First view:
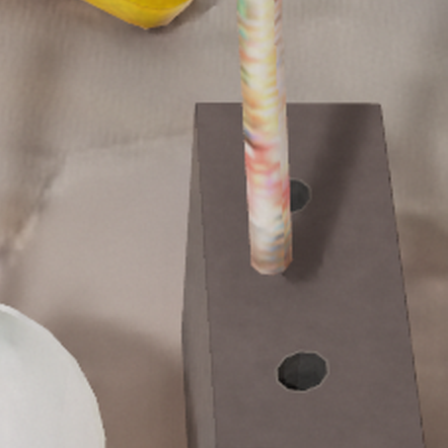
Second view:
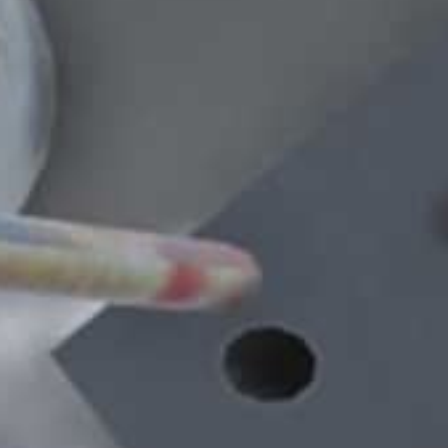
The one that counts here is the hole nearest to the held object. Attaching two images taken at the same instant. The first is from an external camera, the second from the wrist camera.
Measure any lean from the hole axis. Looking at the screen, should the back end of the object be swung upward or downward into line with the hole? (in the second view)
downward

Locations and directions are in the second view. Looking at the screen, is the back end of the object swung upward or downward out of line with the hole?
upward

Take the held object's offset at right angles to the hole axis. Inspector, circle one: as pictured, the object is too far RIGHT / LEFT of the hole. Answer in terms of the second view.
Right

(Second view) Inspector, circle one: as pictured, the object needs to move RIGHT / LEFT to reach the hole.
Left

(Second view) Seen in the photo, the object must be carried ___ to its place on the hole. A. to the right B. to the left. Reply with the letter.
B

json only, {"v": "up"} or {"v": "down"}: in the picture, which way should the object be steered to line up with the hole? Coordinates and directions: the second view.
{"v": "down"}

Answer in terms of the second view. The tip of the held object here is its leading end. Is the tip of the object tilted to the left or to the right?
The tip is tilted to the right.
